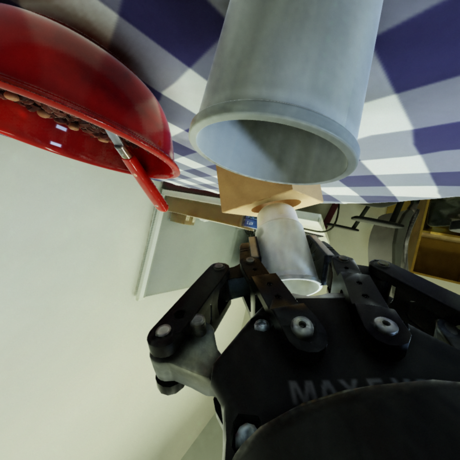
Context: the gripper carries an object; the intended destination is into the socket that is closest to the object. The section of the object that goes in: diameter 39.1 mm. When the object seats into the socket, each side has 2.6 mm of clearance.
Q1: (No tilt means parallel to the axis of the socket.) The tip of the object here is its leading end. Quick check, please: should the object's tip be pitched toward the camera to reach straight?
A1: Yes
